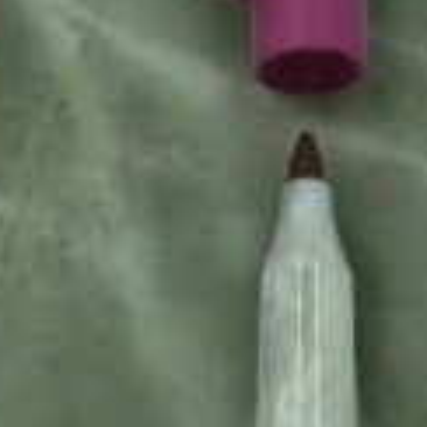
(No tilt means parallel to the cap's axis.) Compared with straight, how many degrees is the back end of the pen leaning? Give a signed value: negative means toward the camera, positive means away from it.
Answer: -3.4°
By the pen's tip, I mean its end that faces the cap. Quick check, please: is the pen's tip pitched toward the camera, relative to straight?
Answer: No
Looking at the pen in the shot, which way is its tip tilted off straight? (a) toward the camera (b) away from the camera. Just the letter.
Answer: b
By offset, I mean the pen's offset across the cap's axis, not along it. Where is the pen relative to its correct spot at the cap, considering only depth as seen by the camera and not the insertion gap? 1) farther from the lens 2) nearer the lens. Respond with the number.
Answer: 1
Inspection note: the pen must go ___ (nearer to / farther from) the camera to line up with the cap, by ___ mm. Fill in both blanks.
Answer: Nearer to, 1.5 mm
